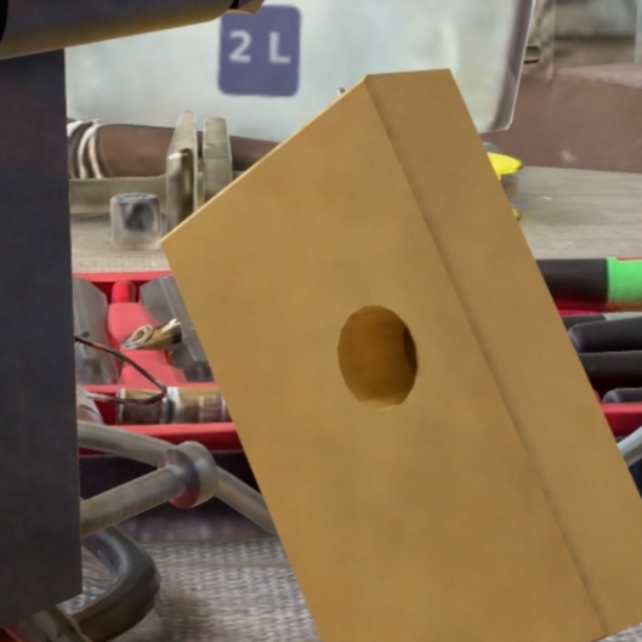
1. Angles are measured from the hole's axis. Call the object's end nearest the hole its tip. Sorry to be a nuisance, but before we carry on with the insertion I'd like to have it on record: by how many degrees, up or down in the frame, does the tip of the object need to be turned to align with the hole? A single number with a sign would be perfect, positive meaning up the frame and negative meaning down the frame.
-7°
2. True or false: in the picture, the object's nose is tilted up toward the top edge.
True
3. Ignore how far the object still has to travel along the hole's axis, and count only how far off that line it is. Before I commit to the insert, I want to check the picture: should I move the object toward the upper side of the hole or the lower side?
Move it toward the upper side in the picture.
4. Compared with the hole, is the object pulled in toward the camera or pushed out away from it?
Pushed out
